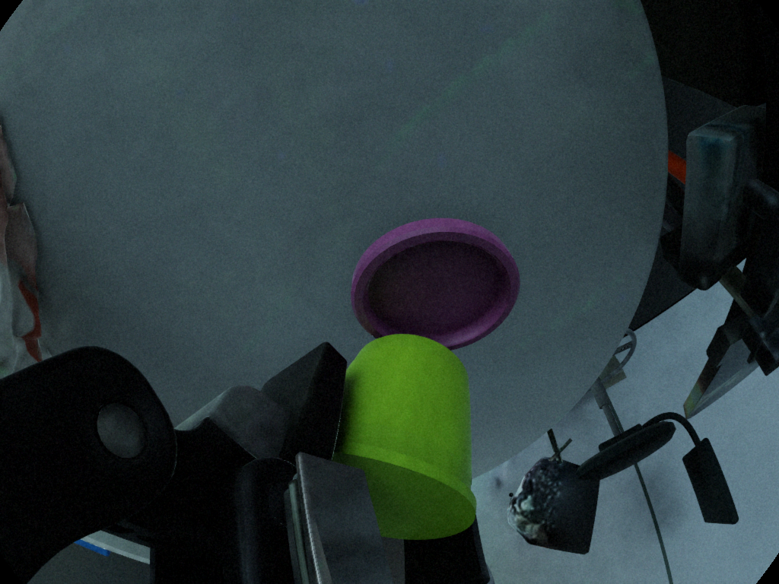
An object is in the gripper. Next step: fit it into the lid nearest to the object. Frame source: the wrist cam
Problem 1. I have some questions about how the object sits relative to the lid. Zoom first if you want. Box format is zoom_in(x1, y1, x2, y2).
zoom_in(200, 144, 640, 584)
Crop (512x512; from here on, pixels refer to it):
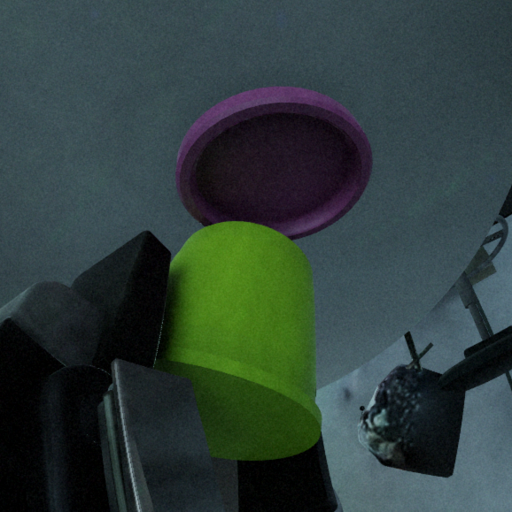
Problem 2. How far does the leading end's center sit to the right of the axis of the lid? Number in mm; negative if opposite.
-13
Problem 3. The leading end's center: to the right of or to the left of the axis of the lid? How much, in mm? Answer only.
left, 13 mm
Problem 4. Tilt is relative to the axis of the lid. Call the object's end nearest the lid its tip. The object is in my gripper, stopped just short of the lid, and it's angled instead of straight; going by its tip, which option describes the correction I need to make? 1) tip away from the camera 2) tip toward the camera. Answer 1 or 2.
2
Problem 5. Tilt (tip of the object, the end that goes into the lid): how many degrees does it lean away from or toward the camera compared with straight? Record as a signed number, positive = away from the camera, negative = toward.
16°
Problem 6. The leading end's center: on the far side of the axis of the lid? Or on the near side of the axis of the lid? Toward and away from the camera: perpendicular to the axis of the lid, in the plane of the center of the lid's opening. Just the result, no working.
far side
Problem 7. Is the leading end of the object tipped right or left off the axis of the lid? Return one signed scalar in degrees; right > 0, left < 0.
13
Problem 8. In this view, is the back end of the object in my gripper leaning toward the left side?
Yes
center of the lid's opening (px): [279, 184]
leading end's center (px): [246, 271]
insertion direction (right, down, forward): [-0.07, -0.66, 0.75]
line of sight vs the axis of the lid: 45°
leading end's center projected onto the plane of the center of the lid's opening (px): [243, 249]
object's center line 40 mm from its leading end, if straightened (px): [265, 412]
